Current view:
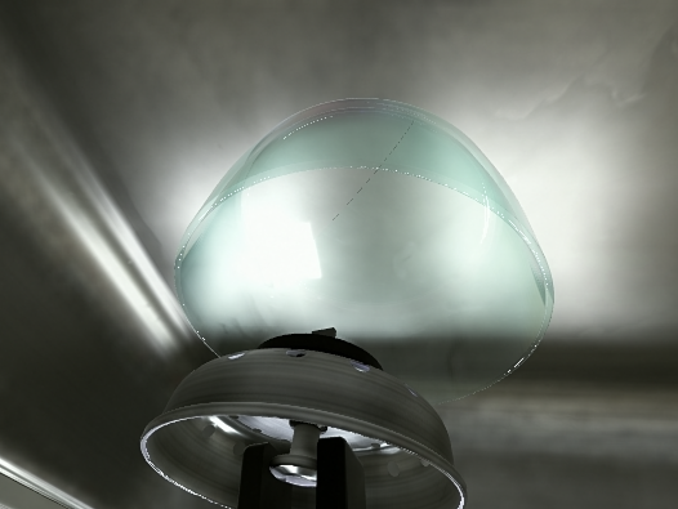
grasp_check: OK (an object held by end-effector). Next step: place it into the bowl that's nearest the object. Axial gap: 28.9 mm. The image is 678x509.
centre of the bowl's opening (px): (350, 324)
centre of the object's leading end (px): (324, 331)
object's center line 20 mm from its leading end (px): (314, 385)
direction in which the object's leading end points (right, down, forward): [0.16, -0.77, 0.62]
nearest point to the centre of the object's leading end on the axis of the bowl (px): (343, 384)
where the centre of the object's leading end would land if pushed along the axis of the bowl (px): (334, 268)

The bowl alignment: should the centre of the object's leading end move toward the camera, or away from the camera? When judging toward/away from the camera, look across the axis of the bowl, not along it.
away

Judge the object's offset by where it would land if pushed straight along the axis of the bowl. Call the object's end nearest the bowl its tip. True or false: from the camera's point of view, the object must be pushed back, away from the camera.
True

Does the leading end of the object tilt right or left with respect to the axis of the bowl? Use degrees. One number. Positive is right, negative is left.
0
